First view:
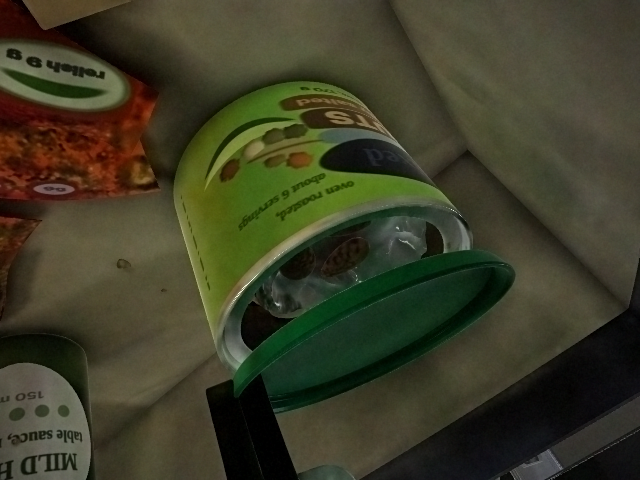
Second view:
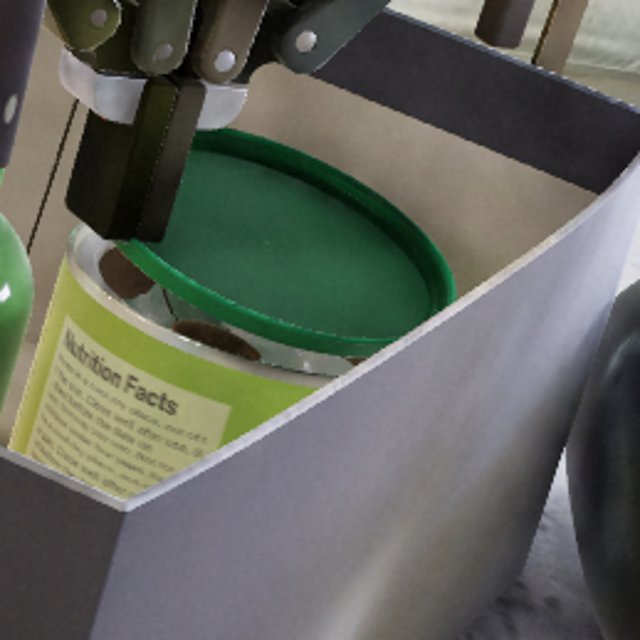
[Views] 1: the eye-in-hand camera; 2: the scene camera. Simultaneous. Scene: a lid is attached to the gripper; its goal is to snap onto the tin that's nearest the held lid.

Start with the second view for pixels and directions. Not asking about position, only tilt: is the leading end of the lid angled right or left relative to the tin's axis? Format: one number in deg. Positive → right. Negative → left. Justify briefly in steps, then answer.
Leading end at [264, 247]
10 mm back along its center line: [281, 210]
If it were straight, that would be at [277, 207]
The difference has a component of 4.6 px right
At about 4.5 px/mm, that's 4.6 / 4.5 = 1.0 mm
Its back end leans asin(1.0 / 10) = 6° that way, so its leading end points left
Final answer: -6

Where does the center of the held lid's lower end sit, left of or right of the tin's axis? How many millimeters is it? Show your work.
Leading end at [264, 247], tin at [253, 289]
Gap along the axis ≈ 10.0 mm
Pushed straight on, it lands at [252, 287]
Its miss has a component of 1.6 px left
Scale that way ≈ 4.46 px/mm
Offset = 1.6 / 4.46 = 0.4 mm
Final answer: left, 0.4 mm

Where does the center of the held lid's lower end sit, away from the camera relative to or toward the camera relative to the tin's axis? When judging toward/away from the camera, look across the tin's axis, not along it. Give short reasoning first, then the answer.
The second view: leading end at [264, 247], tin at [253, 289]
The first view: leading end at [369, 332], tin at [353, 308]
Let g be the gap along the axis, d the offset away from the second view's camera, and s the offset to the right in the second view
s ≈ -0.4 mm
In the second view it looks 9.8 mm out along the axis: 0.94 g + 0.34 d = 9.8
In the first view it looks 0.7 mm across the axis (right is positive): 0.82 d + 0.57 s = 0.7
Solving: g = 10.0 mm, d = 1.1 mm
Final answer: away

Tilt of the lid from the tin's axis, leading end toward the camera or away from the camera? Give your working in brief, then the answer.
If it were straight, the lid would be seen about 71° from end-on
It's seen about 64° from end-on
Its back end leans 71 - 64 = 7° toward the camera, so its leading end points away from the camera
Final answer: away
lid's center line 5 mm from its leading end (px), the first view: [377, 347]
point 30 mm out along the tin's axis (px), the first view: [402, 395]
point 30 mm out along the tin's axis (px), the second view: [291, 168]
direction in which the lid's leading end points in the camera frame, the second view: [-0.32, 0.84, 0.43]
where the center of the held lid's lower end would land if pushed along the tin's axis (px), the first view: [355, 305]
